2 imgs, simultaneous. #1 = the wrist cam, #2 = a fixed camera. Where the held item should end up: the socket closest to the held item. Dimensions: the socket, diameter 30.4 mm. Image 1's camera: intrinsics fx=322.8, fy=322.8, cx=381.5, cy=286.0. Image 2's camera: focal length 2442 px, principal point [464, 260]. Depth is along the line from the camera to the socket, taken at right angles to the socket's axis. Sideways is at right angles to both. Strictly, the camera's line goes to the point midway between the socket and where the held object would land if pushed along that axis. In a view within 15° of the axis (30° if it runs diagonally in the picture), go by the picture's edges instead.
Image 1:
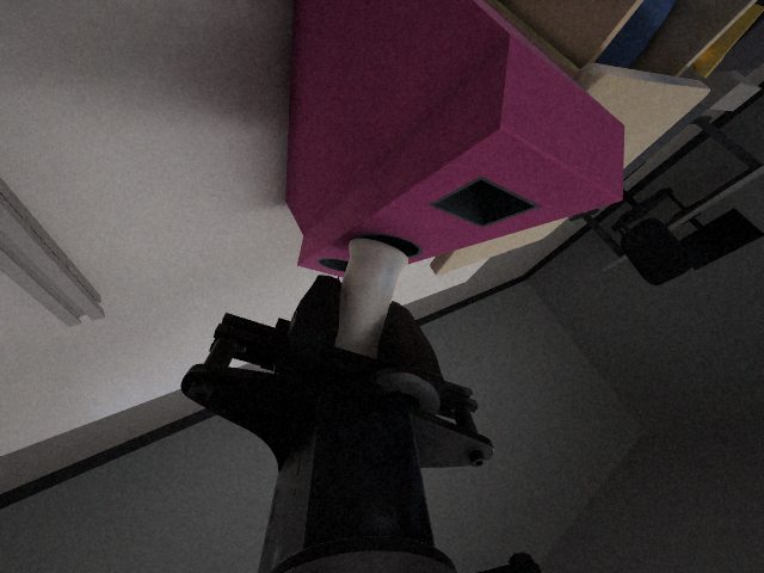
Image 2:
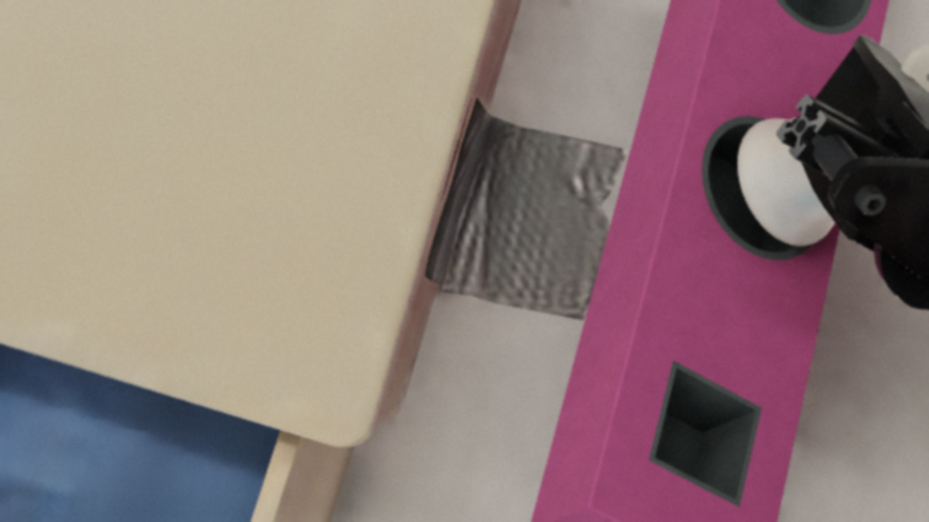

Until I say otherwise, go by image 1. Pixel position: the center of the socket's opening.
[387, 246]
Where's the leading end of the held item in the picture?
[379, 251]
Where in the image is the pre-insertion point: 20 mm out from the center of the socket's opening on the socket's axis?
[380, 286]
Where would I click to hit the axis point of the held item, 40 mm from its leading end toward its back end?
[353, 331]
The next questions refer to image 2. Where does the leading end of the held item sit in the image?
[783, 183]
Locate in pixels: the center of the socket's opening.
[763, 187]
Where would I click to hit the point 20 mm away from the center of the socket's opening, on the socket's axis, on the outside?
[819, 157]
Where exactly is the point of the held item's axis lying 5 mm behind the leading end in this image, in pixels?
[799, 176]
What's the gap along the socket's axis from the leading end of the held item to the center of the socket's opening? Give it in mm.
3 mm
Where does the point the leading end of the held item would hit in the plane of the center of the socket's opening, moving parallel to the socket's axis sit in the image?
[776, 187]
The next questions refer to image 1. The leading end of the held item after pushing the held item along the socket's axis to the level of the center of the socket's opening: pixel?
[380, 245]
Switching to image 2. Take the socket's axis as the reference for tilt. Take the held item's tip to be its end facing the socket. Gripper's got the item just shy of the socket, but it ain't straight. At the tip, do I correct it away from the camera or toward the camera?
Away
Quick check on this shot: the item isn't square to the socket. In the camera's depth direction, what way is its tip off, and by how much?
Toward the camera, 7°
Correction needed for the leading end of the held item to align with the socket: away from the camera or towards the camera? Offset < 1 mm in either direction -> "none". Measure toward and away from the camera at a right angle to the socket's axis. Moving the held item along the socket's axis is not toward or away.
Towards
